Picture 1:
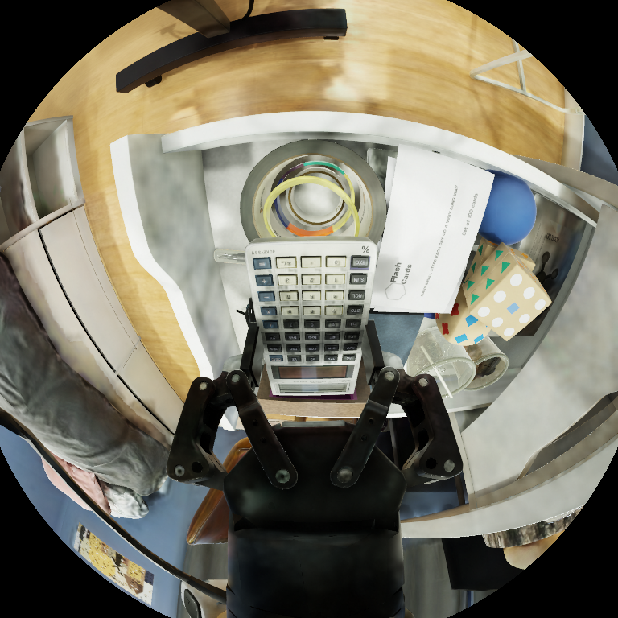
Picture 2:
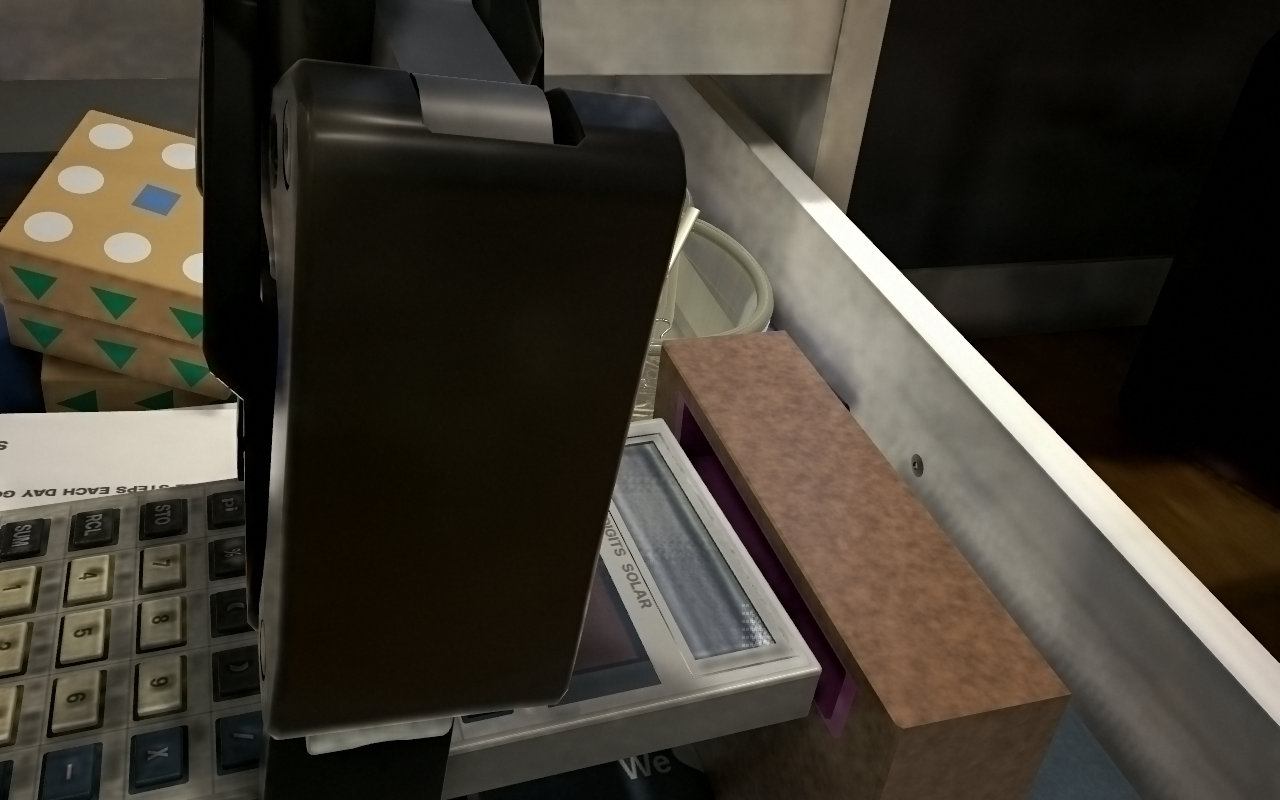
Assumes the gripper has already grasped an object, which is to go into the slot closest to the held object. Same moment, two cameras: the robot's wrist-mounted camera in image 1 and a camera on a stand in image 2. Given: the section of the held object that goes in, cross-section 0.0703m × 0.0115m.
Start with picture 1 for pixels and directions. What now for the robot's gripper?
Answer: Roll the object 3 degrees clockwise, as seen from its rear end. Then slide it straight in.

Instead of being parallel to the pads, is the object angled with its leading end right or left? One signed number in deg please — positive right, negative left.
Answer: 0

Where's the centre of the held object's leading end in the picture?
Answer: [313, 390]

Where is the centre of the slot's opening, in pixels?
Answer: [313, 392]

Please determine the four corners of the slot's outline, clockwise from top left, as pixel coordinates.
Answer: [274, 385], [352, 387], [353, 399], [272, 396]

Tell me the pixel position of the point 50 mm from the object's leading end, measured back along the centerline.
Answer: [312, 351]

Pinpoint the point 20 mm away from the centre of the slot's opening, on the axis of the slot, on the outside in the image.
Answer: [313, 380]

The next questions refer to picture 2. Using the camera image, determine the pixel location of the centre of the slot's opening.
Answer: [748, 545]

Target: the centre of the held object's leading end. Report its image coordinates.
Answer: [729, 549]

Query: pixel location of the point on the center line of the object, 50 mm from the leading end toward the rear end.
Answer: [439, 602]

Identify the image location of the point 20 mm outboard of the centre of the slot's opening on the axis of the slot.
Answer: [639, 561]

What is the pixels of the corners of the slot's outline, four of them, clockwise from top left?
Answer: [684, 402], [845, 671], [830, 727], [677, 453]

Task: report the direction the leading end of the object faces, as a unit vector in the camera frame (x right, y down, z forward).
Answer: [0.95, -0.13, 0.30]

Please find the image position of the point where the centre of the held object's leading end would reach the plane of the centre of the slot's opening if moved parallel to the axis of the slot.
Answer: [748, 547]

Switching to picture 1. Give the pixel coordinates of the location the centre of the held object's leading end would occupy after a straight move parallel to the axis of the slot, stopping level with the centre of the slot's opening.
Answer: [313, 392]

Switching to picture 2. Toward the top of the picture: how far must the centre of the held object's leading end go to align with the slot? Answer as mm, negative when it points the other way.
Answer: +0.3
